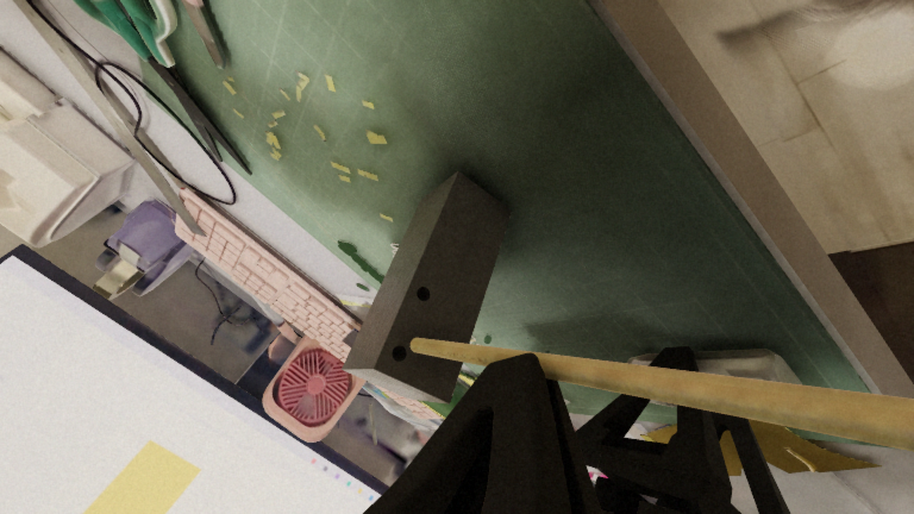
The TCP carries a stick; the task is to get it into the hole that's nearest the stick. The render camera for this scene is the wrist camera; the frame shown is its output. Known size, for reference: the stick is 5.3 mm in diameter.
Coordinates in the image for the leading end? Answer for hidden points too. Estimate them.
(416, 344)
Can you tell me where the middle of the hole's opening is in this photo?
(399, 353)
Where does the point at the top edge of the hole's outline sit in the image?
(398, 345)
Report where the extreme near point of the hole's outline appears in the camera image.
(392, 354)
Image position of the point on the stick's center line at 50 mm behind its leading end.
(499, 358)
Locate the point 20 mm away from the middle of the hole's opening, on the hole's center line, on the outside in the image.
(423, 351)
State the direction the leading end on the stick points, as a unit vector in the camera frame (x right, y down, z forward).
[-0.52, 0.12, 0.84]
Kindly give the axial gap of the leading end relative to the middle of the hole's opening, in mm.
14 mm
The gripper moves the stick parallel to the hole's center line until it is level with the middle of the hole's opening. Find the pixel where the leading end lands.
(400, 346)
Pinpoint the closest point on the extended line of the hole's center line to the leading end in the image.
(415, 352)
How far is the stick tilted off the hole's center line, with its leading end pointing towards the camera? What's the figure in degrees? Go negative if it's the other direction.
-2
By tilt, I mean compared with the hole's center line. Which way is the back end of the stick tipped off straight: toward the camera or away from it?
The back end is tipped toward the camera.
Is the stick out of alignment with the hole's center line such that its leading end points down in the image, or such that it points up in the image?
Up
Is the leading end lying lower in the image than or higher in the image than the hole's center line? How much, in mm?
Higher, 3 mm
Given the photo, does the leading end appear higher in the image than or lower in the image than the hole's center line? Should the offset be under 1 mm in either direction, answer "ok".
Higher
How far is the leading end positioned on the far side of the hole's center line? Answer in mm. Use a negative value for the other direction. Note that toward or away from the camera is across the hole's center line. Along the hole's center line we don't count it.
+1
